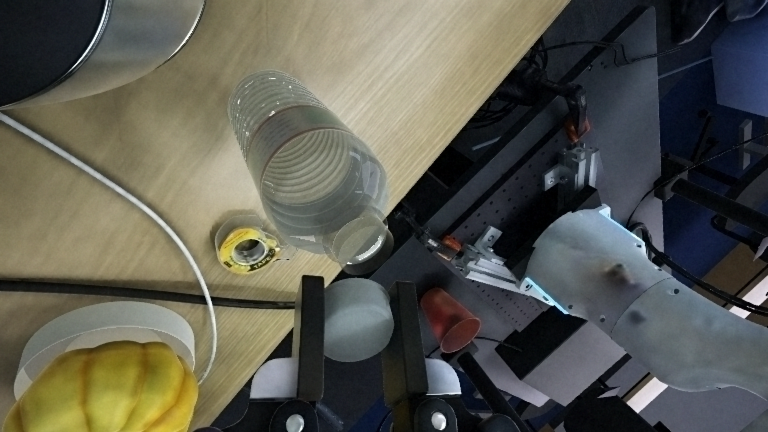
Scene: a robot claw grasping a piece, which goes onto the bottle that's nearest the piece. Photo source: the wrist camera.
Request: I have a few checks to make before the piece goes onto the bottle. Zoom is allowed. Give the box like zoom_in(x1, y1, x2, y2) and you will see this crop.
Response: zoom_in(240, 180, 490, 430)
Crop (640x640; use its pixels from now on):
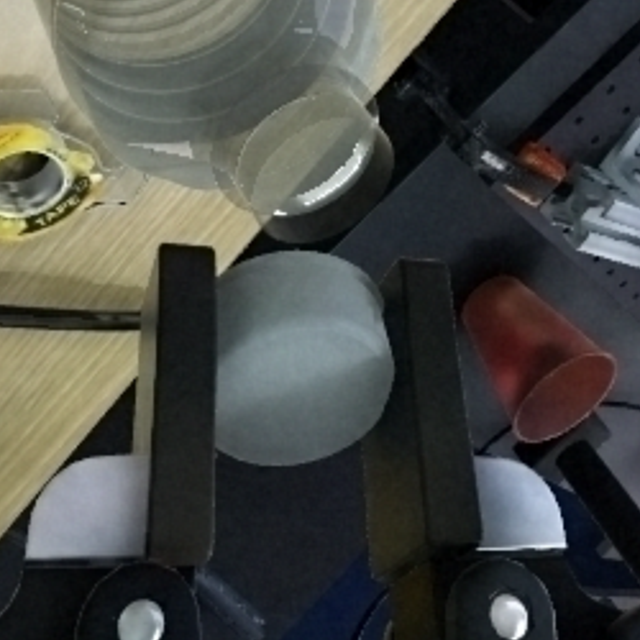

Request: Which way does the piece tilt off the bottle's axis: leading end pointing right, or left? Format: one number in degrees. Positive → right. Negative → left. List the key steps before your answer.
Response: Leading end at (284, 332)
10 mm back along its center line: (294, 385)
If it were straight, that would be at (312, 385)
The difference has a component of 15.2 px left
At about 7.69 px/mm, that's 15.2 / 7.69 = 2.0 mm
Its back end leans asin(2.0 / 10) = 12° that way, so its leading end points right
So: 12

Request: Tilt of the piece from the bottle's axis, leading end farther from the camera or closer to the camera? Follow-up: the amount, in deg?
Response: 11° farther

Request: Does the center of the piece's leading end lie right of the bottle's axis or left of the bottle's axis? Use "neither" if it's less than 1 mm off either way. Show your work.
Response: Leading end at (284, 332), bottle at (307, 156)
Gap along the axis ≈ 29.5 mm
Pushed straight on, it lands at (217, 204)
Its miss has a component of 101.7 px left
Scale that way ≈ 6.08 px/mm
Offset = 101.7 / 6.08 = 16.7 mm
So: Left

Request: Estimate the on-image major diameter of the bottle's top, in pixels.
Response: 151

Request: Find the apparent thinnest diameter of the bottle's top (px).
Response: 107

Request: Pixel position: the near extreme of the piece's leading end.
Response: (242, 260)

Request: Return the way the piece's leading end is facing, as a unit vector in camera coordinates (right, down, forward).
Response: [-0.20, -0.48, 0.85]

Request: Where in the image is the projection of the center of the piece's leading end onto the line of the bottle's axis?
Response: (387, 273)
